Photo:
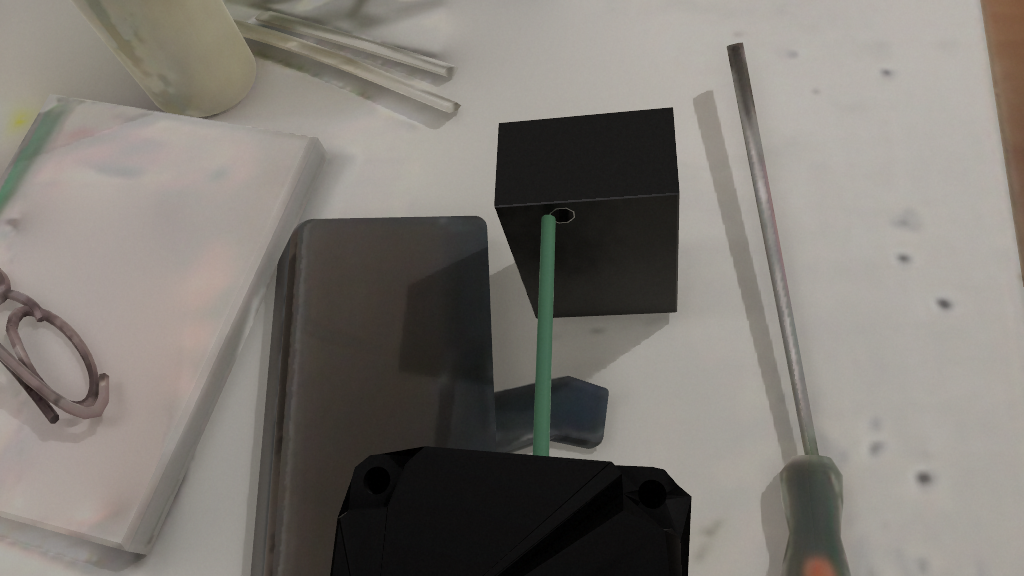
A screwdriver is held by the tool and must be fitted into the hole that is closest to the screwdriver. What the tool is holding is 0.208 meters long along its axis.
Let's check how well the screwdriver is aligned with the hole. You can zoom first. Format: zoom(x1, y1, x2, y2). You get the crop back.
zoom(490, 190, 600, 300)
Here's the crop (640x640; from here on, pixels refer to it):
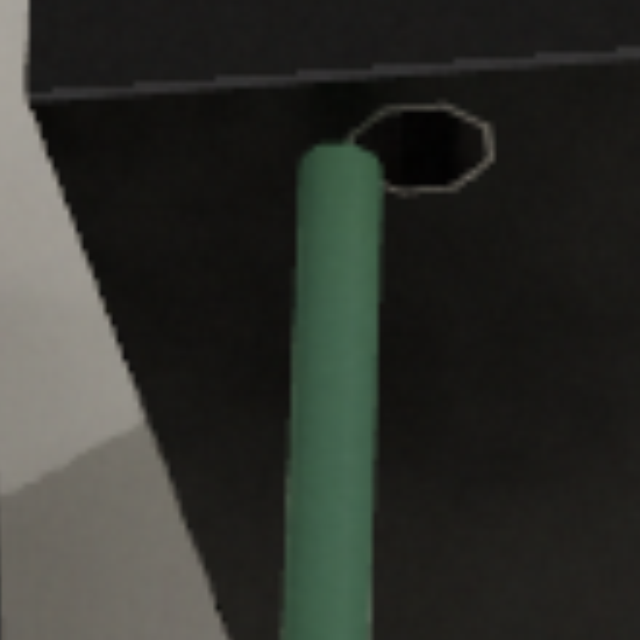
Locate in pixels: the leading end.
(342, 168)
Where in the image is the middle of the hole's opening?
(422, 149)
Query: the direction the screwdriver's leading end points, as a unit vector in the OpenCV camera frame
[0.05, -0.87, 0.49]
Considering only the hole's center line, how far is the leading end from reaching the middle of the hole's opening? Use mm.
2.4 mm
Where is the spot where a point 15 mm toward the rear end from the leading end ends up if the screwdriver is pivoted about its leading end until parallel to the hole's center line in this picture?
(338, 405)
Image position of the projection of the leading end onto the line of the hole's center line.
(421, 187)
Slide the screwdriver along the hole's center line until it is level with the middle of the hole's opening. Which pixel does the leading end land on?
(342, 130)
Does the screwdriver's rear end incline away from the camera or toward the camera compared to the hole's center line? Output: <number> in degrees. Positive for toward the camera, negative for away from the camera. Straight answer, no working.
3
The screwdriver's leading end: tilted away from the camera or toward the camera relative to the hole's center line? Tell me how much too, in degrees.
3° away
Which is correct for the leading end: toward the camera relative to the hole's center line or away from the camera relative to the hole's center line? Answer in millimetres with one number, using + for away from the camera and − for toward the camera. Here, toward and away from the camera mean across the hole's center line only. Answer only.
-1.9
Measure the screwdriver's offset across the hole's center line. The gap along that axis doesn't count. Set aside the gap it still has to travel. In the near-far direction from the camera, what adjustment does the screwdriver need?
Move it farther from the camera.
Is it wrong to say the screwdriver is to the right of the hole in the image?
Yes
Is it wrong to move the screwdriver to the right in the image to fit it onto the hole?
No
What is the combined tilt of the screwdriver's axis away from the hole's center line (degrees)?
3
